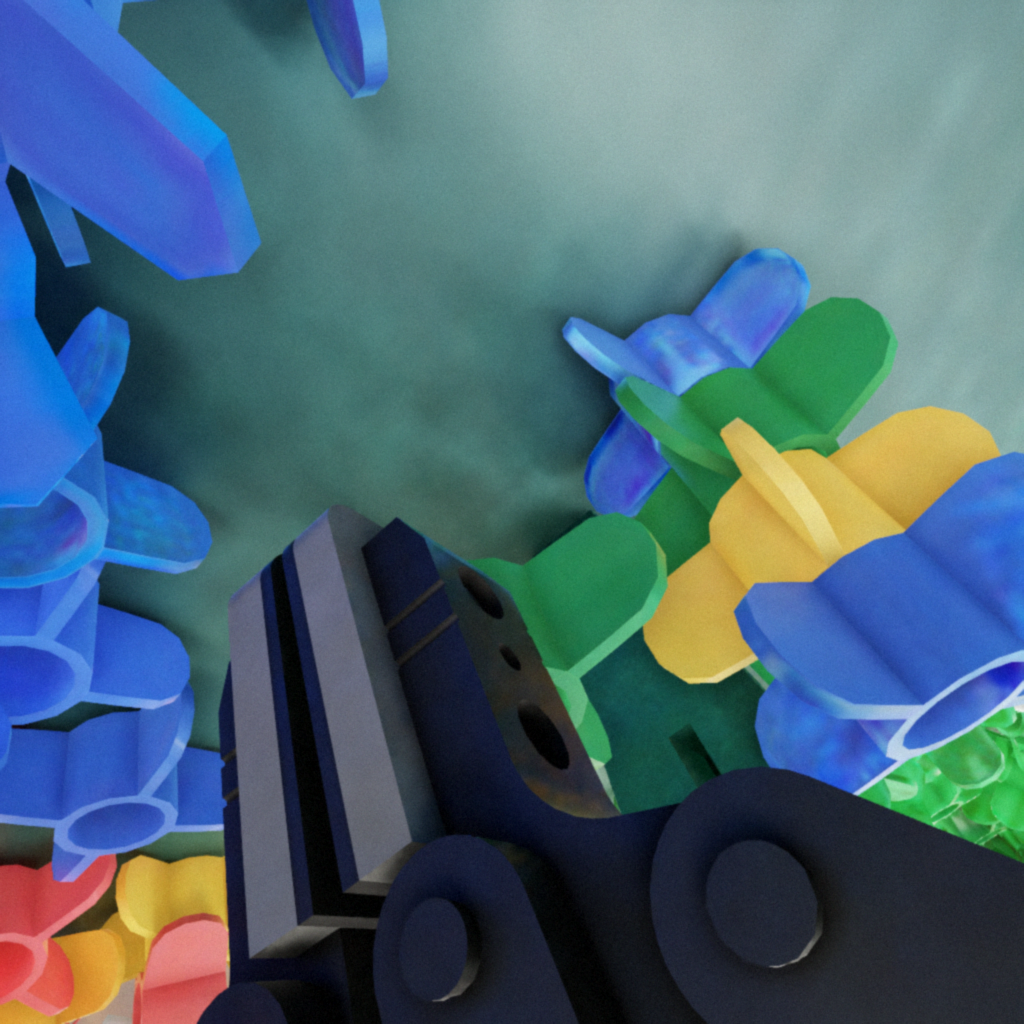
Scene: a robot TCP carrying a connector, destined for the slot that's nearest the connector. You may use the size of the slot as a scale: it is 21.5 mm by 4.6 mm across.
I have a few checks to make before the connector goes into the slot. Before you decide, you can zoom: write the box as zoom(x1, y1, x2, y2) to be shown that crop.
zoom(450, 550, 820, 920)
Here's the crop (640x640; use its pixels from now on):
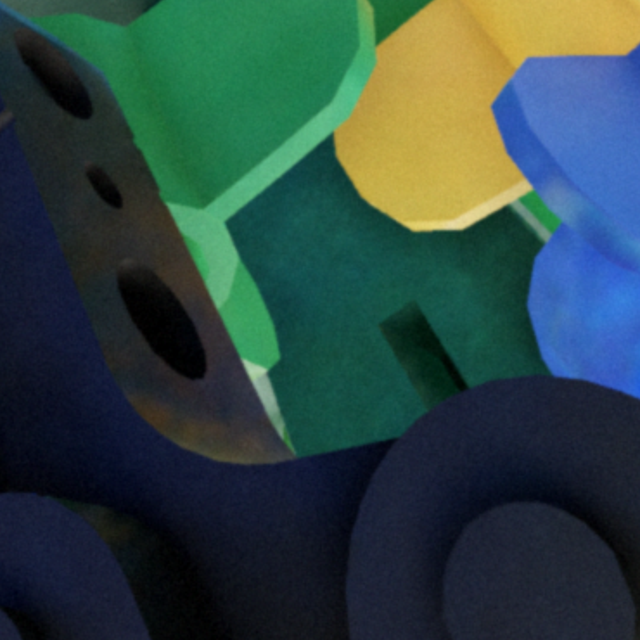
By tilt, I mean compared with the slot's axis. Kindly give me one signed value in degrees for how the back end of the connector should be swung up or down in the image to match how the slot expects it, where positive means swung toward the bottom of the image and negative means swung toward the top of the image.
+3°
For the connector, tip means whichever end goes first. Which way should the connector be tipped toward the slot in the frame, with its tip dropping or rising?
rising
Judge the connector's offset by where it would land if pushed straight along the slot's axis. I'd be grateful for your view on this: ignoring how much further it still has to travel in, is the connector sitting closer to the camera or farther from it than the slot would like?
farther
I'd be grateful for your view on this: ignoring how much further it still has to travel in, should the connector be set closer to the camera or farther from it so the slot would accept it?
closer
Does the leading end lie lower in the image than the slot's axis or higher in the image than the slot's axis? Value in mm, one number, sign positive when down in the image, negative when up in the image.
-0.2
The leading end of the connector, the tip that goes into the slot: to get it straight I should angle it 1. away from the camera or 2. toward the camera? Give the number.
1
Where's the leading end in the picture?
(253, 311)
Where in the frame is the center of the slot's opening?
(453, 407)
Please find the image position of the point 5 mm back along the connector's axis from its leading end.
(224, 294)
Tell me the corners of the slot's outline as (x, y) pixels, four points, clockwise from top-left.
(377, 324), (414, 299), (539, 502), (496, 529)
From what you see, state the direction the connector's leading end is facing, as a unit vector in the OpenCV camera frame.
[0.60, 0.51, 0.62]
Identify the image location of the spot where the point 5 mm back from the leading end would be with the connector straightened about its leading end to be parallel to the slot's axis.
(227, 299)
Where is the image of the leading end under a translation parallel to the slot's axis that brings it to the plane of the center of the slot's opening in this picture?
(336, 350)
